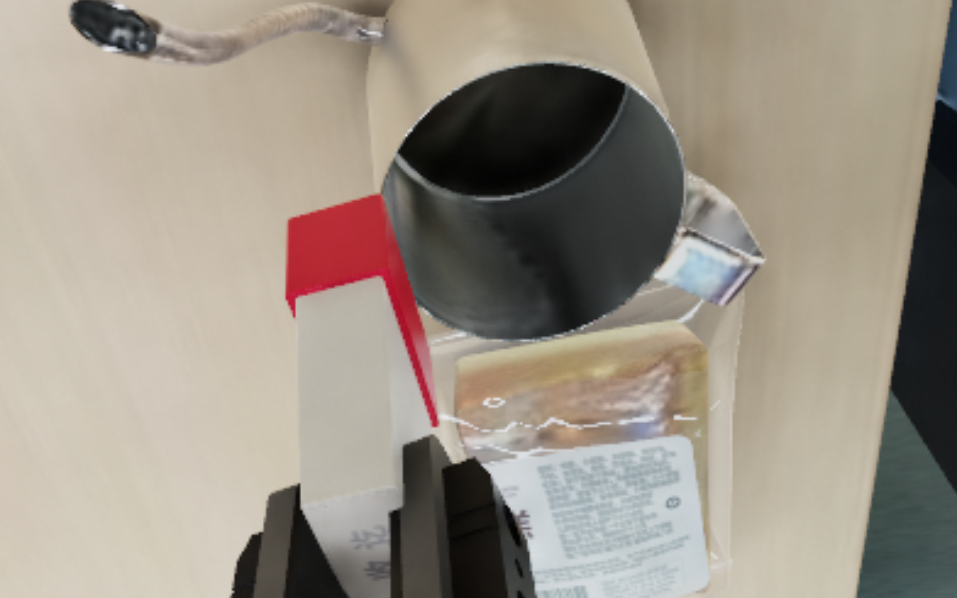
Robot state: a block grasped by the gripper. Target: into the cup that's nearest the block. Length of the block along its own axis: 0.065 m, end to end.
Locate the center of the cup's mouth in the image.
(528, 214)
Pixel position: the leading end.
(362, 288)
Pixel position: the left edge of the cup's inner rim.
(381, 232)
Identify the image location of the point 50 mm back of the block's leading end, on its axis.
(374, 488)
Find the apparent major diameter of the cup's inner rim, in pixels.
309 px
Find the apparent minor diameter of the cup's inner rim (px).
266 px
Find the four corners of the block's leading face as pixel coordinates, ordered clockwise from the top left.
(285, 218), (381, 191), (430, 350), (346, 370)
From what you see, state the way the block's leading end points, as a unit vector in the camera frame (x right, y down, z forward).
[0.00, -0.74, 0.67]
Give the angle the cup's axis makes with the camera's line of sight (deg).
27°
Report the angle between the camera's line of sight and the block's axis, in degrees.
38°
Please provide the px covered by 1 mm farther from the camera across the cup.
4.4
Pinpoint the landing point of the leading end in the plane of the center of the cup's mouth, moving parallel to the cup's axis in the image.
(366, 215)
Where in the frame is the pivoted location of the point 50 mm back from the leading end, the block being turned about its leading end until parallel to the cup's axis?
(353, 458)
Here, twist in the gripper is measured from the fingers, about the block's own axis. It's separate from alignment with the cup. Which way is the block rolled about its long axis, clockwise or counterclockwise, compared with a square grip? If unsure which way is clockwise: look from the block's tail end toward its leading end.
clockwise
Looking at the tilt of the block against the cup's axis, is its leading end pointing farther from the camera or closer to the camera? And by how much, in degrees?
closer, 8°
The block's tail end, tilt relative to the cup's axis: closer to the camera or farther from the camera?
farther
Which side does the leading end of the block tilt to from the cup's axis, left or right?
left
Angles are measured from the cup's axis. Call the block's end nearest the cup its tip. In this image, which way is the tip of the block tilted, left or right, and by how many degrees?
Left, 3 degrees
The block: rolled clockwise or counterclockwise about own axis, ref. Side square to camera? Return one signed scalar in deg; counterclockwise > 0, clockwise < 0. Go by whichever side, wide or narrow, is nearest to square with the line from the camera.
+13
